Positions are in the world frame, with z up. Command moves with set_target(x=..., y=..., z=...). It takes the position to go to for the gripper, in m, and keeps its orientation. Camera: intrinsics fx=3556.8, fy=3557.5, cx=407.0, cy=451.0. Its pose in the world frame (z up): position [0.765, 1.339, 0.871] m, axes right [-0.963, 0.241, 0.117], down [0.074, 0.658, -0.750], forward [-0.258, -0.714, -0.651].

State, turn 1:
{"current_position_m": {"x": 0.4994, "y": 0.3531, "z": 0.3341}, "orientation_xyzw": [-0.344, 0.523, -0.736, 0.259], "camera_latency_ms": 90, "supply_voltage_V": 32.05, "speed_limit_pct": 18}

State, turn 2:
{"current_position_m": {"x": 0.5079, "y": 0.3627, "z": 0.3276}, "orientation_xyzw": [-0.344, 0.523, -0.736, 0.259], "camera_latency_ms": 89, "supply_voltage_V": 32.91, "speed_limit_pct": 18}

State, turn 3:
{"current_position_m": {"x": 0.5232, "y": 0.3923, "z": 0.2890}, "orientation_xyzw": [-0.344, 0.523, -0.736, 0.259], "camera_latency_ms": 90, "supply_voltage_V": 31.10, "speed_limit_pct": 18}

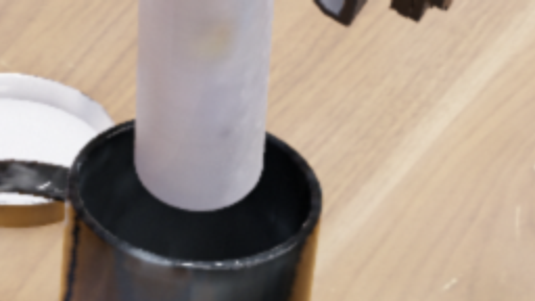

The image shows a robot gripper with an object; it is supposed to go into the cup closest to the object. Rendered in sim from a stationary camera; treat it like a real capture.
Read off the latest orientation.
[-0.344, 0.523, -0.736, 0.259]

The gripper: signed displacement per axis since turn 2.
{"x": 0.0153, "y": 0.0296, "z": -0.0386}

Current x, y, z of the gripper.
{"x": 0.5232, "y": 0.3923, "z": 0.2890}

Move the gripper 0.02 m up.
set_target(x=0.5232, y=0.3923, z=0.3090)
